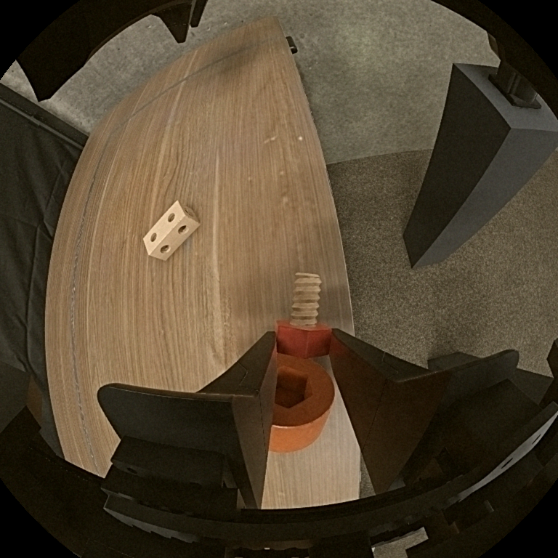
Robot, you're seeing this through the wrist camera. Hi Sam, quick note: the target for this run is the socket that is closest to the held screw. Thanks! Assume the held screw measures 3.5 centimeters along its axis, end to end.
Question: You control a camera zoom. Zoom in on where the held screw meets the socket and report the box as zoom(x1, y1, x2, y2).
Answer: zoom(150, 190, 430, 470)
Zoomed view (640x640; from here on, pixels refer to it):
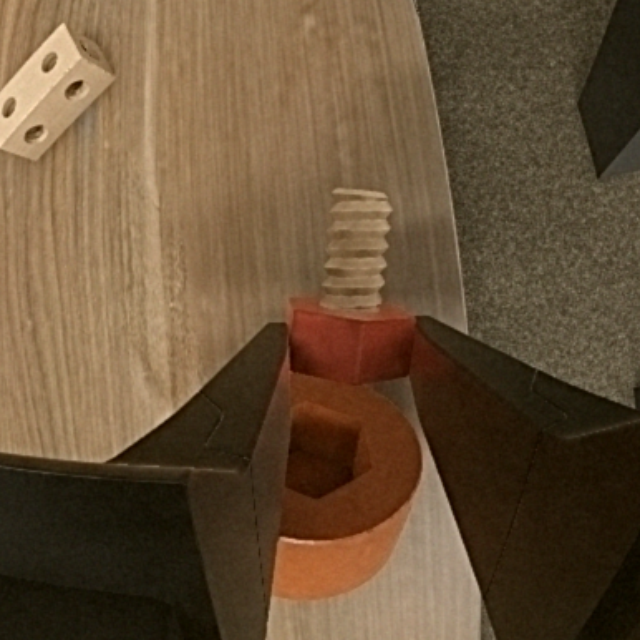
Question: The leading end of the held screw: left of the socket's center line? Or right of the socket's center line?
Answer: Right
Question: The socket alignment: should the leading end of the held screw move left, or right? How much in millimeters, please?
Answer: 4.8 mm left
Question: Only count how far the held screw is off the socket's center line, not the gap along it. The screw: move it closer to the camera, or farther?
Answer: Farther
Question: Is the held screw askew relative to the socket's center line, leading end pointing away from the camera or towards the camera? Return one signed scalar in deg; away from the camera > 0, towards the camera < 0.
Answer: -25
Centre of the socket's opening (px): (311, 446)
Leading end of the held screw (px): (343, 365)
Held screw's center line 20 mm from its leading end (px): (354, 268)
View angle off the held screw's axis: 74°
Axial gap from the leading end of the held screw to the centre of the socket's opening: 33.7 mm
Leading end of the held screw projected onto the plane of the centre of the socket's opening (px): (328, 466)
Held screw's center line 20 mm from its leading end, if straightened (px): (354, 283)
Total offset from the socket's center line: 7.4 mm
